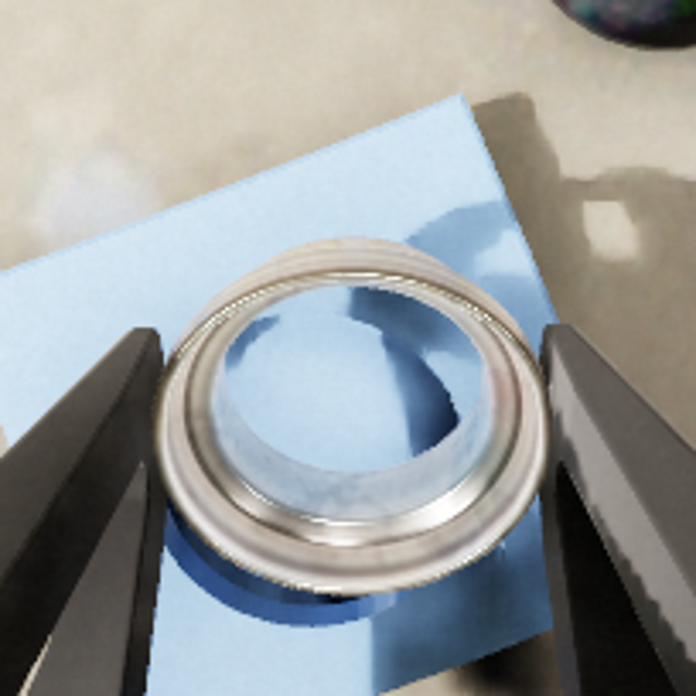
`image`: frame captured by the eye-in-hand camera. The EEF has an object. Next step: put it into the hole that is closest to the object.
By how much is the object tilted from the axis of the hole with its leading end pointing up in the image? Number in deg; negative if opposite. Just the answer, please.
+26

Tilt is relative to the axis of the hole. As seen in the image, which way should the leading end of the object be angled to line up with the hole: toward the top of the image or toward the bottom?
bottom

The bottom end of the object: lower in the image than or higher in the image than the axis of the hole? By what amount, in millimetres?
16 mm higher

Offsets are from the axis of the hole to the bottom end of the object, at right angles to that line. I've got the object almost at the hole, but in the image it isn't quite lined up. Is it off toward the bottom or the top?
top

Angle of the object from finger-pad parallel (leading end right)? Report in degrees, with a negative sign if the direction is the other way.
0

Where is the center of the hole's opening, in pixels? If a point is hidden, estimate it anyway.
(305, 474)

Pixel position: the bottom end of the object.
(353, 365)

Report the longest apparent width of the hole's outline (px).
329

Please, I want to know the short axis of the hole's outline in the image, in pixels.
312

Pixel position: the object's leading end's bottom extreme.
(353, 480)

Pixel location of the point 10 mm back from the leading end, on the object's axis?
(352, 411)

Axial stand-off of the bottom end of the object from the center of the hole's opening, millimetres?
Can't tell exactly when looking along the axis: about 8 to 23 mm. A side view would help.
